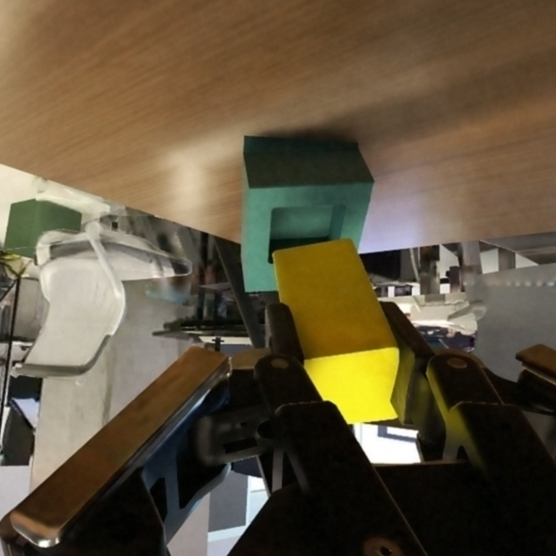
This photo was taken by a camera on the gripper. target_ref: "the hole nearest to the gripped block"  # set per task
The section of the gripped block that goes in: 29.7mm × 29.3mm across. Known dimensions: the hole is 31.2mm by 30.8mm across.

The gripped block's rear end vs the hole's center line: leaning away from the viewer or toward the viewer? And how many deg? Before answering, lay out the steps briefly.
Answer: Leading end at (315,276)
50 mm back along its center line: (341,369)
If it were straight, that would be at (345,386)
The difference has a component of 15.8 px toward the viewer
At about 1.83 px/mm, that's 15.8 / 1.83 = 8.6 mm
Its rear end leans asin(8.6 / 50) = 10° that way, so its leading end points away from the viewer
Answer: Toward, 10°
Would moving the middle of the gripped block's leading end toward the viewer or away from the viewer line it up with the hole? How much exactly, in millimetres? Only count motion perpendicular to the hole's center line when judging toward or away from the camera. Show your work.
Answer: Leading end at (315,276), hole at (305,235)
Gap along the axis ≈ 30.2 mm
Pushed straight in, it lands at (301,227)
Its miss has a component of 8.8 px toward the viewer
Scale that way ≈ 1.78 px/mm
Offset = 8.8 / 1.78 = 4.9 mm
Answer: Away, 4.9 mm
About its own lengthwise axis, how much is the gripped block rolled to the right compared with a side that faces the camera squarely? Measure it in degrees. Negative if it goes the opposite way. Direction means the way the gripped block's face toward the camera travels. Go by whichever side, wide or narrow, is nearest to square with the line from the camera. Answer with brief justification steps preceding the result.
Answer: Across its leading end, its midline runs from (277,282) to (354,270)
Square to the camera, that would run from (278,286) to (353,265)
So it's rolled about 8° to the right
Answer: 8
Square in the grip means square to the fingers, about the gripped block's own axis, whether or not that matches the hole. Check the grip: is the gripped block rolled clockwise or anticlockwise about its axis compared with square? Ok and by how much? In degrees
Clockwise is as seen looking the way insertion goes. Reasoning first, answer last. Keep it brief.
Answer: Across its leading end, its midline runs from (277,282) to (354,270)
Square in the fingers, that would run from (276,276) to (353,276)
So it's rolled about 11° anticlockwise
Answer: Anticlockwise, 11°
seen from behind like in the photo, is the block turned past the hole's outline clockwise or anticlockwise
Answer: anticlockwise
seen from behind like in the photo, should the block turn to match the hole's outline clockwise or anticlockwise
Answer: clockwise
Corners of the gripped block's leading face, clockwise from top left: (271,250), (352,236), (355,300), (281,312)
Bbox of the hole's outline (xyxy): [267, 204, 346, 264]
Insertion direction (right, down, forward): [-0.03, -0.70, 0.71]
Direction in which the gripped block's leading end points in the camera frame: [0.02, -0.57, 0.82]
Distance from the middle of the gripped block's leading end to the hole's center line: 5.0 mm
